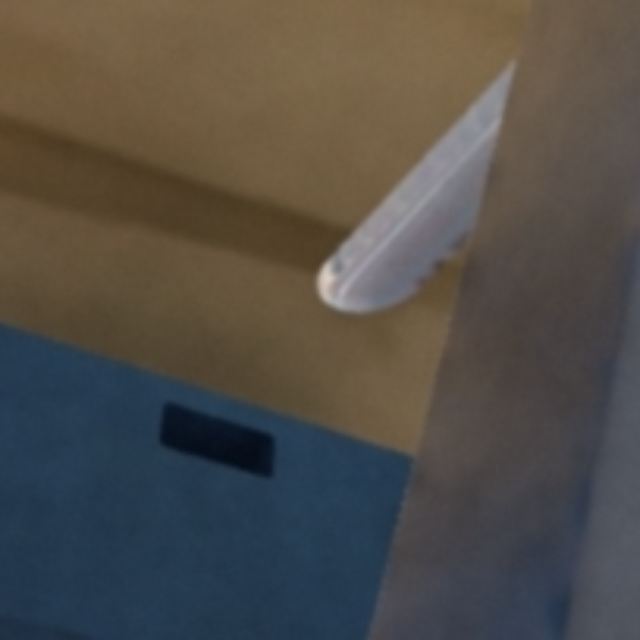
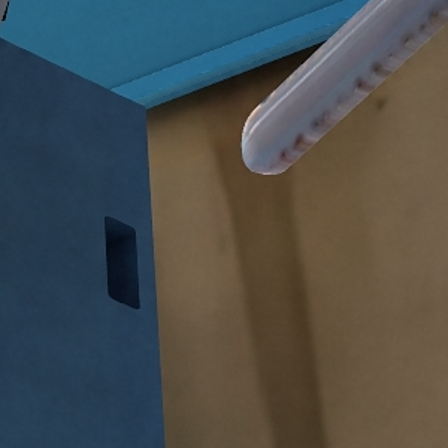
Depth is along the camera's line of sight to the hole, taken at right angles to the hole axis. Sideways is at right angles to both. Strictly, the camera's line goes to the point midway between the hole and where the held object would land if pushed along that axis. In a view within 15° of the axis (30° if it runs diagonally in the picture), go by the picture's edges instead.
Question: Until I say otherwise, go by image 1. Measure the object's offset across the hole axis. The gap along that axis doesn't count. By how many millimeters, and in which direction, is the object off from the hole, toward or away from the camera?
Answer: 1.5 mm toward the camera
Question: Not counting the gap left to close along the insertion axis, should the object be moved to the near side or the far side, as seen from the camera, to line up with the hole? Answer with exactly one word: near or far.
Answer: far
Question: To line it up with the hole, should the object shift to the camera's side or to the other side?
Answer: the other side
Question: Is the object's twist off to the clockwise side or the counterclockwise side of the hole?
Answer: counterclockwise
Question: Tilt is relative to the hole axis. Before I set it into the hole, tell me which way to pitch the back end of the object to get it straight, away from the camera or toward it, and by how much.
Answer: Away from the camera by 6°
